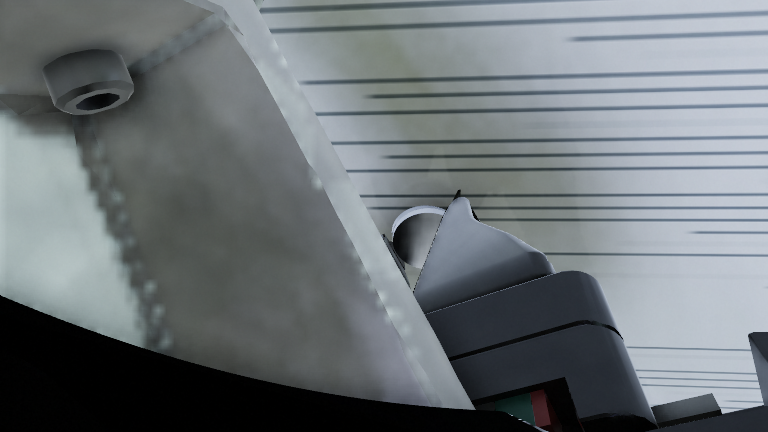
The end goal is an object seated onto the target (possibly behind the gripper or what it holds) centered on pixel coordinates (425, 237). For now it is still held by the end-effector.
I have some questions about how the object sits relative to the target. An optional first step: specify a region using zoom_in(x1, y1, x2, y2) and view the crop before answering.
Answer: zoom_in(360, 140, 510, 290)
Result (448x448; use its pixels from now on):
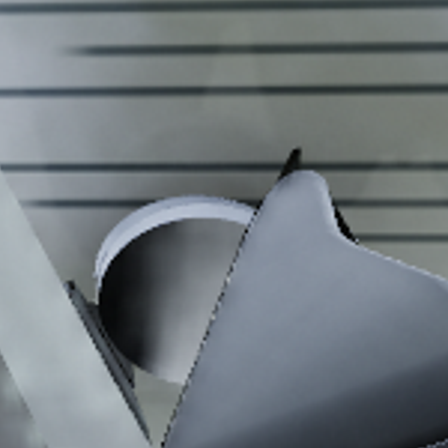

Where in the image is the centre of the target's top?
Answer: [196, 290]

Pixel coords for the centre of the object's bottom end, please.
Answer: [203, 285]

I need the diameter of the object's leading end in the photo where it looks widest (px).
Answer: 208

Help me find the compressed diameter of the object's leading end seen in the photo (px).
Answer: 168

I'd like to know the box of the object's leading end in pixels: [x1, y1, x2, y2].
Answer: [99, 198, 307, 365]

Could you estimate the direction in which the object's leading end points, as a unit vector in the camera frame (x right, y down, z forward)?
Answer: [0.07, -0.56, 0.83]

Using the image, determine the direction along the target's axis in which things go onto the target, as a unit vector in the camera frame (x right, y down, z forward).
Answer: [0.08, -0.63, 0.78]

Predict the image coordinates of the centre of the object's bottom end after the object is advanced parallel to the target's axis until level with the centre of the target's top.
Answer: [203, 271]

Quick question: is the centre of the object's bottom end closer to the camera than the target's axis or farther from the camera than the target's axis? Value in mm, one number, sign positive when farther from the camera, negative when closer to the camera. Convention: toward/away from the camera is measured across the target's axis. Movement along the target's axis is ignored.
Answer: -2.4

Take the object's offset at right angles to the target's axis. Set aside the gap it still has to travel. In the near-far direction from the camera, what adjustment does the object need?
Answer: Move it farther from the camera.

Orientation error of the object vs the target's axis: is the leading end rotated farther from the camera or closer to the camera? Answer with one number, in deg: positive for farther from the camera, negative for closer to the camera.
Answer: 5

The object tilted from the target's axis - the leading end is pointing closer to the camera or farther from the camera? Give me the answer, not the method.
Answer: Farther
